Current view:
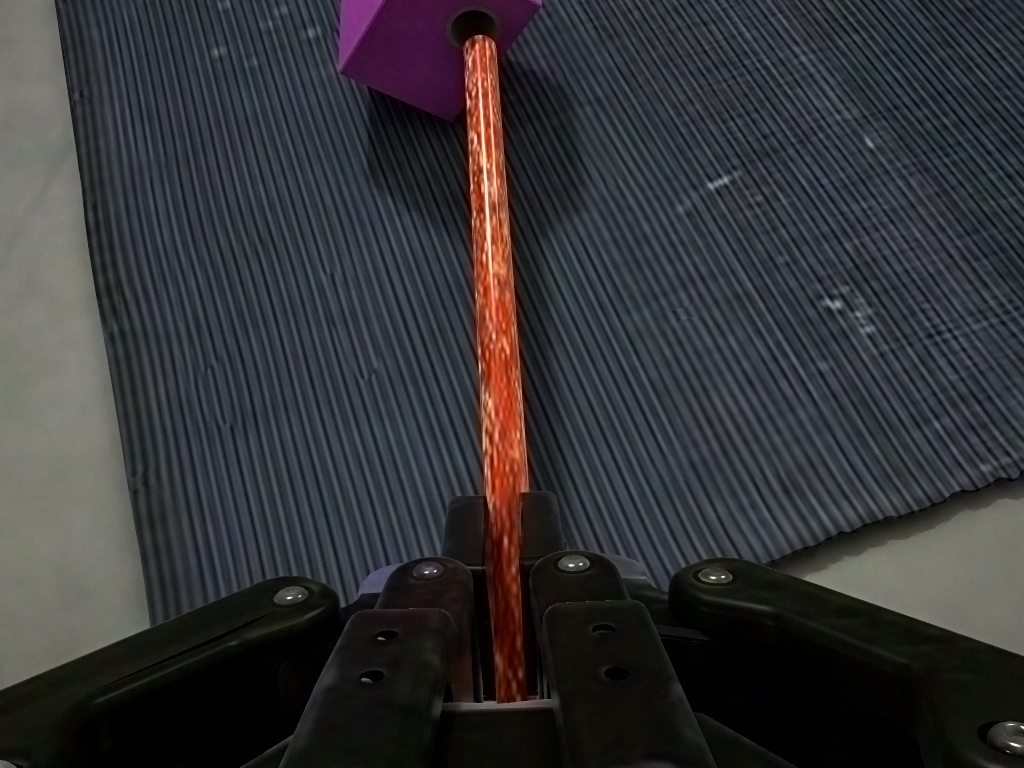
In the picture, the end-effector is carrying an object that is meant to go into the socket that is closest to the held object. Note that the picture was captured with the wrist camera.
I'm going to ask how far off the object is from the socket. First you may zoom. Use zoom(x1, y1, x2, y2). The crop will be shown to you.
zoom(430, 0, 610, 180)
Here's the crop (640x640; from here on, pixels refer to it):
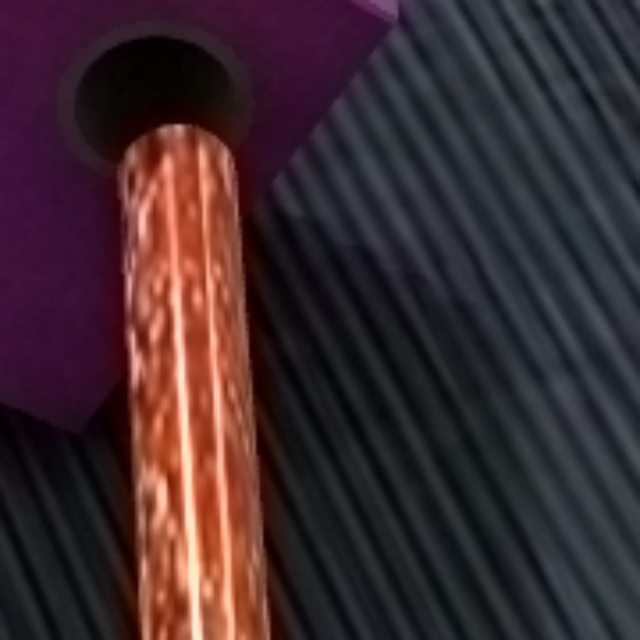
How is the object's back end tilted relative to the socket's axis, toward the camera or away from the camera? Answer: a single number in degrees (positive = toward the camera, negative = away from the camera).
1
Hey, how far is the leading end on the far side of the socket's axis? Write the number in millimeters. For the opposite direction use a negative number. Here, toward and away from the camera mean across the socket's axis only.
-2.1
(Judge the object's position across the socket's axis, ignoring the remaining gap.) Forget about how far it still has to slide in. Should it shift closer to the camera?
No
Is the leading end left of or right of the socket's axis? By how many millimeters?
Right, 1.2 mm
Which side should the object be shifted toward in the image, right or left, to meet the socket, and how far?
Left, 1.2 mm
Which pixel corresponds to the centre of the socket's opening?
(155, 106)
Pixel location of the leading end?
(177, 170)
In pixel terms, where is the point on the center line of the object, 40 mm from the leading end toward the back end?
(200, 558)
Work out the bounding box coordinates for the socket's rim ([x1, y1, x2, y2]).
[74, 36, 237, 172]
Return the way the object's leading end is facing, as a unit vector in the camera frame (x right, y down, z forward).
[-0.06, -0.85, 0.53]
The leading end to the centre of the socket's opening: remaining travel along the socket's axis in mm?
10.0 mm
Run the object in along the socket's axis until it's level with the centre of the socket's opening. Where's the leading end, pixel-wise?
(170, 81)
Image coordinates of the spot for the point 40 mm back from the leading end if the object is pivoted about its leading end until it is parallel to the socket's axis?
(208, 563)
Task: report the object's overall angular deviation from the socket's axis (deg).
1 deg
